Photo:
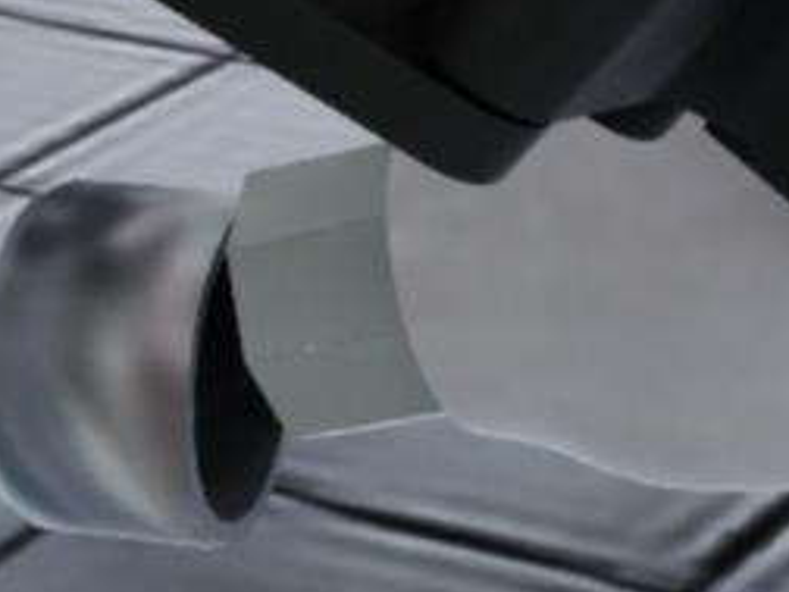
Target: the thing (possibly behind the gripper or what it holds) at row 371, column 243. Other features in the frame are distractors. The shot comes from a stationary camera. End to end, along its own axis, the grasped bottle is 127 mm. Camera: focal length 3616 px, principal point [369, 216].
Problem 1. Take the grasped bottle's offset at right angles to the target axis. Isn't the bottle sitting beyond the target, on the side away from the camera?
No
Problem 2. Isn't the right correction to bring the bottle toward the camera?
No
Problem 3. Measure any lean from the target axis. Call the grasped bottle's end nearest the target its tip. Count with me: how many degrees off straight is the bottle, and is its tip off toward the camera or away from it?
7 degrees, away from the camera.
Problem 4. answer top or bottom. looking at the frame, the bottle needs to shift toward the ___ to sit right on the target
bottom
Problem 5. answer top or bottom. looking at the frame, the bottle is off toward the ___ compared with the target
top
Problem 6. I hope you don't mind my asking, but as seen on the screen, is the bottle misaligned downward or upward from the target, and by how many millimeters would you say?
Upward, 4.9 mm
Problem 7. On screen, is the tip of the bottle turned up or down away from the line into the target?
down
